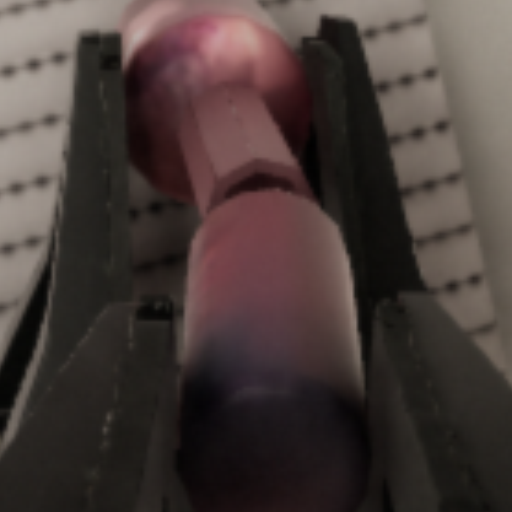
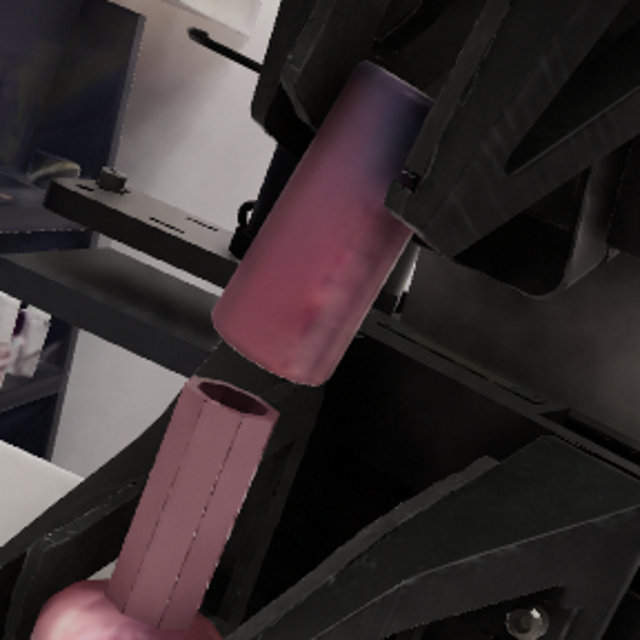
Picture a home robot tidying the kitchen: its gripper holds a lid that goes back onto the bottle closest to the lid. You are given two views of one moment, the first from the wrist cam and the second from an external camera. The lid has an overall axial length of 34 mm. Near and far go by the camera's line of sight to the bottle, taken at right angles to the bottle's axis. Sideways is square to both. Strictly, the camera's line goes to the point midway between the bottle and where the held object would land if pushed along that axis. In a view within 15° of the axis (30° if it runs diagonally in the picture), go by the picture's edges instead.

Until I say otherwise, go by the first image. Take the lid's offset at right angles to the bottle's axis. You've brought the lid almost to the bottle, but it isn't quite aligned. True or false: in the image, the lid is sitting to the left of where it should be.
True
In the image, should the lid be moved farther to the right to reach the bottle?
Yes
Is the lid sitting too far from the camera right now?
Yes
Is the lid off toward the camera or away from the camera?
away from the camera
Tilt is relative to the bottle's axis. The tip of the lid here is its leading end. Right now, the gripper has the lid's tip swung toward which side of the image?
Right
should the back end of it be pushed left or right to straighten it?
right
